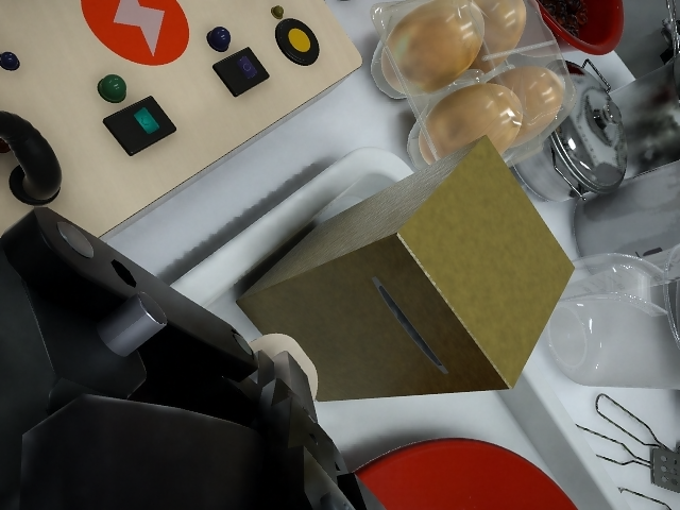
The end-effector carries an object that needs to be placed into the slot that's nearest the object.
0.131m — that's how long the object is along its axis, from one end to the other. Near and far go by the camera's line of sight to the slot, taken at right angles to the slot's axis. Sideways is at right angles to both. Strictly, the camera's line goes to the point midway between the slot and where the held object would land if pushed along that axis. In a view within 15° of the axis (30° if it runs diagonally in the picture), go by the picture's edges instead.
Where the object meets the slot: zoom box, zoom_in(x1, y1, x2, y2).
zoom_in(250, 150, 580, 480)
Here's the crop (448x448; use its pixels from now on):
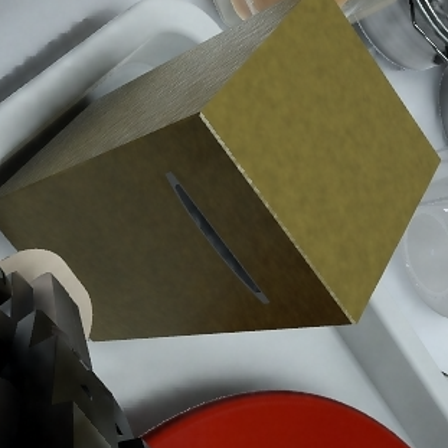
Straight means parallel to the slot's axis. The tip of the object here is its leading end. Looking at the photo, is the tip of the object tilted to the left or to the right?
To the right.
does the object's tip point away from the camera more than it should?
no
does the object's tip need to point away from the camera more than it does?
yes
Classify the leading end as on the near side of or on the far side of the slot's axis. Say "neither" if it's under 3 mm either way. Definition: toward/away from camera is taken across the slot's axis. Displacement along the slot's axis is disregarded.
Far side
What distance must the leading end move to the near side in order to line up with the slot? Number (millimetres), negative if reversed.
21
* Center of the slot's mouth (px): (215, 240)
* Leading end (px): (73, 274)
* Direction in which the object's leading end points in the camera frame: [0.63, -0.57, 0.53]
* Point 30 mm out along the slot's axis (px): (143, 336)
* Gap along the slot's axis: 19 mm
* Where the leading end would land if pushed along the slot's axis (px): (119, 222)
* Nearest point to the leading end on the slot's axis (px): (170, 299)
